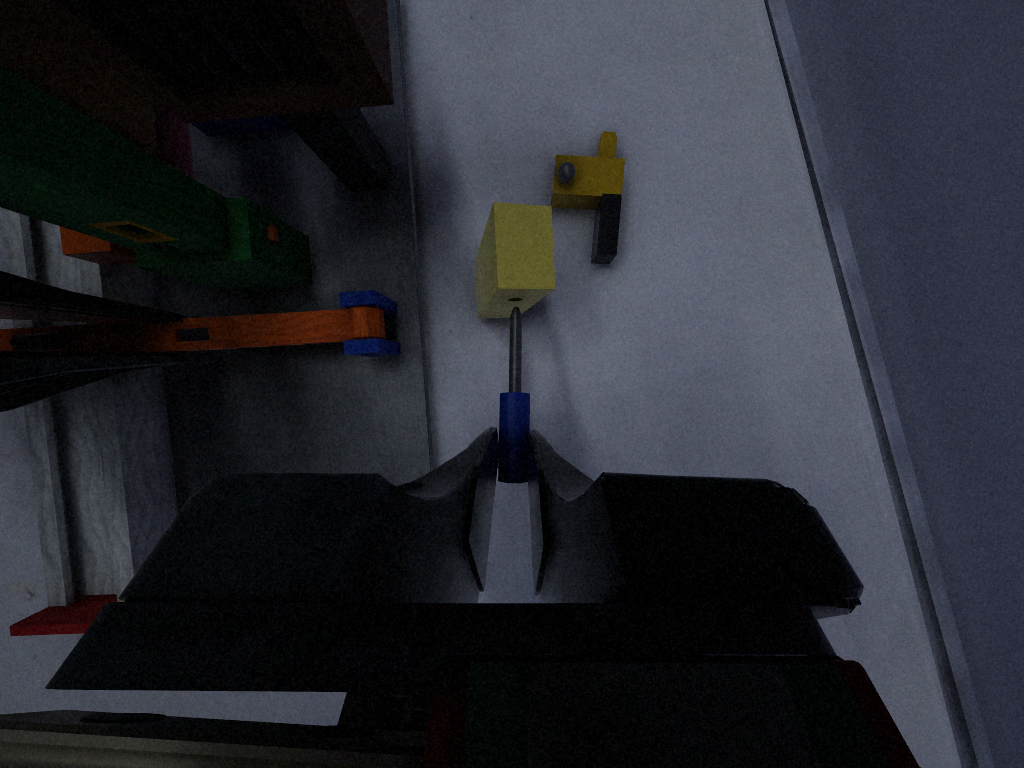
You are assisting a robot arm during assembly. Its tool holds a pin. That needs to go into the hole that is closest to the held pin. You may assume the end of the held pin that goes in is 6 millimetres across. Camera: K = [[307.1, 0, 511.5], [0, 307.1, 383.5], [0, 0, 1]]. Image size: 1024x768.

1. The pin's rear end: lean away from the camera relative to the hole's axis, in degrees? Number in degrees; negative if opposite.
-11
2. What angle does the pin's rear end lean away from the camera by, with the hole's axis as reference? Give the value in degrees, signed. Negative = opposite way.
-11
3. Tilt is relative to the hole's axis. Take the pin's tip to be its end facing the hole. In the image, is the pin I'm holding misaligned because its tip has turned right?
Yes
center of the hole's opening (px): (515, 299)
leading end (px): (516, 307)
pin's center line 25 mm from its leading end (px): (515, 356)
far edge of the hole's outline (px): (515, 301)
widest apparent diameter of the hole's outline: 15 px
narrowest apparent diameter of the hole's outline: 3 px
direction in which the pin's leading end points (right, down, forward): [0.01, -0.99, 0.16]
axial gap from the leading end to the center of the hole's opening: 4 mm
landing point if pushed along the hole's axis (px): (515, 299)
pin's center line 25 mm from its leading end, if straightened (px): (518, 357)
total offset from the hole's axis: 0 mm
